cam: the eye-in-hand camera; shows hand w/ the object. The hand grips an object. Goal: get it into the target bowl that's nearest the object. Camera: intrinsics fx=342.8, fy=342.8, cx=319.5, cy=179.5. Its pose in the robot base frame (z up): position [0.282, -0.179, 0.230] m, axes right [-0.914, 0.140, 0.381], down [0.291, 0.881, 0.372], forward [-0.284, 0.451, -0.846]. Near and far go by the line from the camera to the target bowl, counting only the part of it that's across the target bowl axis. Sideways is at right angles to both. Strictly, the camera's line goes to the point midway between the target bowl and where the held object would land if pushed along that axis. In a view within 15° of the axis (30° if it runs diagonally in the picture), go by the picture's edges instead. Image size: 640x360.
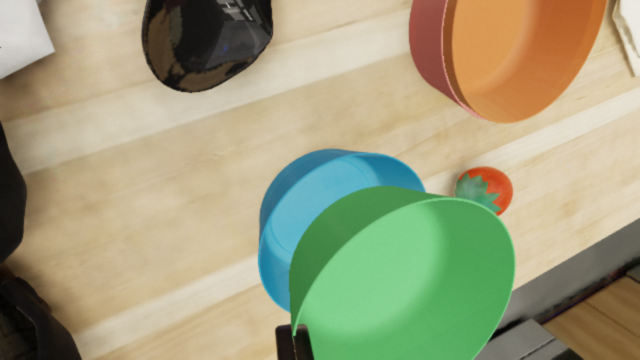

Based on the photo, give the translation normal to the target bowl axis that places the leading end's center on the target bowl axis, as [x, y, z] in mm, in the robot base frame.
[0.2, -1.0, 0.0]

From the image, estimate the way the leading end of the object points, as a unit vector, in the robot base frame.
[-0.02, 0.05, -1.00]

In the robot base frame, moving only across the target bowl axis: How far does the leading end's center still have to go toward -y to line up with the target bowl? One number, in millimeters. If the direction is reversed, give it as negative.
1.0

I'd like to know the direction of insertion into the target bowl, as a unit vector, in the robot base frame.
[0.00, 0.00, -1.00]

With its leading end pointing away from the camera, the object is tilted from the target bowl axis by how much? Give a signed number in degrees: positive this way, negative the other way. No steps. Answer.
3

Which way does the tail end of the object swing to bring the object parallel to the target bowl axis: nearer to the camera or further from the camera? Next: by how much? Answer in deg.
3° further

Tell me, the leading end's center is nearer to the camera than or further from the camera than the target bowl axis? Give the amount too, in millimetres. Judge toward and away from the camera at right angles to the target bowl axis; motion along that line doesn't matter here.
1.0 mm further

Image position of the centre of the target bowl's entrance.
[351, 242]

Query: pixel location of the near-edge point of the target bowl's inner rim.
[298, 182]

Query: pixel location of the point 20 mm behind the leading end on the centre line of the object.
[385, 282]

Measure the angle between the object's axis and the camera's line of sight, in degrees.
44

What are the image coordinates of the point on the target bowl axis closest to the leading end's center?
[366, 260]

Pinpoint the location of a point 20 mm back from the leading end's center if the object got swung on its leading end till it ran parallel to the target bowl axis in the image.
[385, 283]

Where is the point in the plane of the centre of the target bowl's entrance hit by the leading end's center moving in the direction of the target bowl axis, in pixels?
[351, 243]
